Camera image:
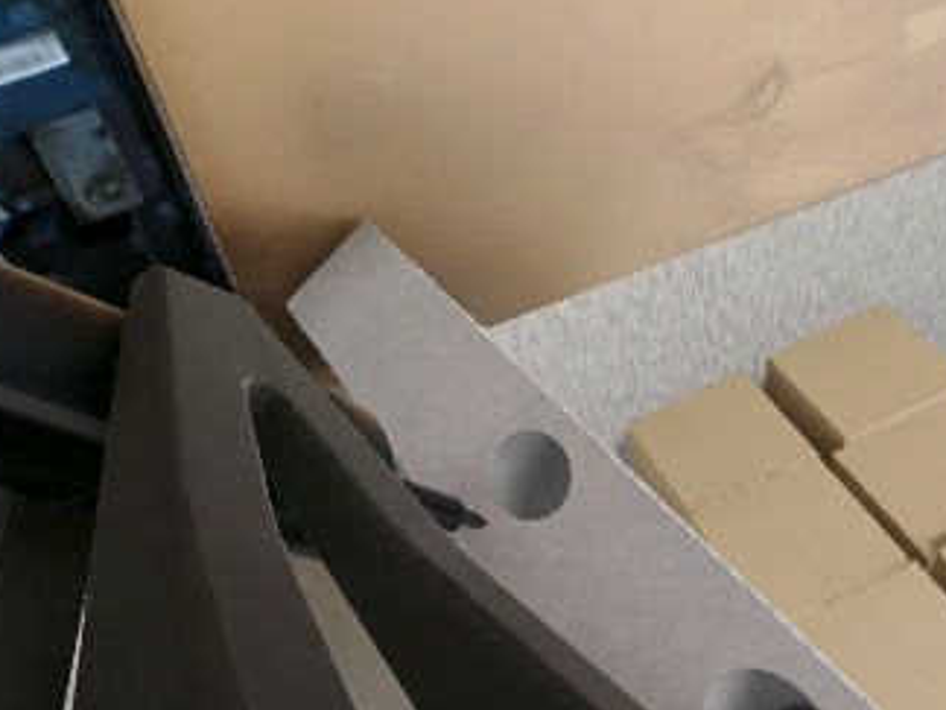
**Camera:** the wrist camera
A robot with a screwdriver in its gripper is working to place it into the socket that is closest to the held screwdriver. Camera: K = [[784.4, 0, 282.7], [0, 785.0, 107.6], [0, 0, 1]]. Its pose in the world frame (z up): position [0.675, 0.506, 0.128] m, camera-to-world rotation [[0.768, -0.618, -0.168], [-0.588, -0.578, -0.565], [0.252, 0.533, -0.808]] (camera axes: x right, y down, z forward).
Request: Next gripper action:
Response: Tilt the screwdriver's back end 6 degrees right and 5 degrees up in the image, pivoting on its leading end. Move the screwdriver 7.3 mm right and 7.0 mm up in the image. Then slide it straight in.

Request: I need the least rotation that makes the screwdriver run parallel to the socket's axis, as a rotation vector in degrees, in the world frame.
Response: [-3, 0, -7]

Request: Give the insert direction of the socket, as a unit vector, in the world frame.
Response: [0.00, -1.00, 0.00]

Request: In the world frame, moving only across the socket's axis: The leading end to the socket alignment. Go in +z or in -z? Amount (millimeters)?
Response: 4.4 mm -z

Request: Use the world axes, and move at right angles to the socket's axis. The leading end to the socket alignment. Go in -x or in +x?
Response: +x
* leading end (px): (485, 523)
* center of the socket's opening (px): (528, 473)
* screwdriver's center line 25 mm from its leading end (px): (391, 495)
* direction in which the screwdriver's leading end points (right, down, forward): [0.66, 0.47, 0.59]
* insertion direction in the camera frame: [0.59, 0.58, 0.56]
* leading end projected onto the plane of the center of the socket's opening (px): (495, 530)
